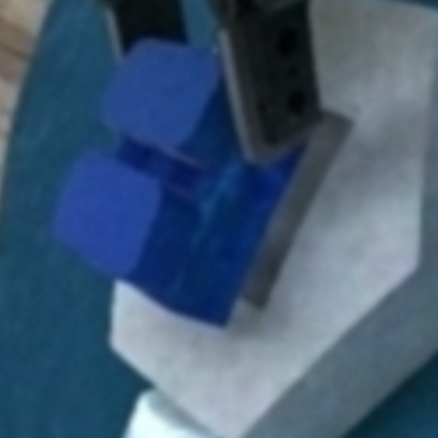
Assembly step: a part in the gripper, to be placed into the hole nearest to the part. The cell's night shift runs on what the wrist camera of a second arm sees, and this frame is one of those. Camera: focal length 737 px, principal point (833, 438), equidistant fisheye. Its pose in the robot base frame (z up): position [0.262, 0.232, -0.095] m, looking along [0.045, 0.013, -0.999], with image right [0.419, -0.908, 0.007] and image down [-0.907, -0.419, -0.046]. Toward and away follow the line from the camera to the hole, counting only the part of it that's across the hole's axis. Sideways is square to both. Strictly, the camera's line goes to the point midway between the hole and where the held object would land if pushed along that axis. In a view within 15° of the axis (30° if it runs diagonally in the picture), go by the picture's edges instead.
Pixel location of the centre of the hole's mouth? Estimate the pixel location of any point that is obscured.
(244, 183)
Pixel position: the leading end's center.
(215, 193)
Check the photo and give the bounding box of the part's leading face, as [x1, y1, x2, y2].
[127, 81, 327, 330]
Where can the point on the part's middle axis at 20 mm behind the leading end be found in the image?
(168, 169)
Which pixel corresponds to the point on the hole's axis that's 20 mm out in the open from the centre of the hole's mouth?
(200, 160)
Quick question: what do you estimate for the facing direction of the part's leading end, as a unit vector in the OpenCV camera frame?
[-0.01, 0.07, 1.00]
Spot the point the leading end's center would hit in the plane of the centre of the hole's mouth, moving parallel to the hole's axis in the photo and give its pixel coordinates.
(233, 202)
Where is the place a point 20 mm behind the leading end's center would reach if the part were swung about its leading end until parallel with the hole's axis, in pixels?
(167, 171)
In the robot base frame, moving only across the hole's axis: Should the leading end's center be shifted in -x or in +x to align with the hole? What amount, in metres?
+x, 0.0063 m
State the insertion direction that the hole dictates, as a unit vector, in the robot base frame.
[0.00, 0.00, -1.00]
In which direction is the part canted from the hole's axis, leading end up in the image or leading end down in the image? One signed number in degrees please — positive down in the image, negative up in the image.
+1
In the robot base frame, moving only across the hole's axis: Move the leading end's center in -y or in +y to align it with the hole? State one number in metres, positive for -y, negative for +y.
+0.0008
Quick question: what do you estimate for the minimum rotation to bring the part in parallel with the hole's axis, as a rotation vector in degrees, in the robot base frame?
[0, -1, 0]
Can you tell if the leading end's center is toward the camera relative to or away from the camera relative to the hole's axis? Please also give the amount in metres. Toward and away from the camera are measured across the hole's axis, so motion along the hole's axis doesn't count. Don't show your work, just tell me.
Away, 0.0008 m
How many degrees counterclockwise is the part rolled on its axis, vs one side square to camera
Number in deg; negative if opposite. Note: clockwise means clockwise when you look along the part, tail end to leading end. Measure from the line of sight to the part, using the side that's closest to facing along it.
+2
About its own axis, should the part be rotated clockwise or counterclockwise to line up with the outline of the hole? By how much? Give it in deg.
Clockwise, 2°
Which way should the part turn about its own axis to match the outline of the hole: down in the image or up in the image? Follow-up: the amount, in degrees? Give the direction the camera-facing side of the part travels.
Down, 2°
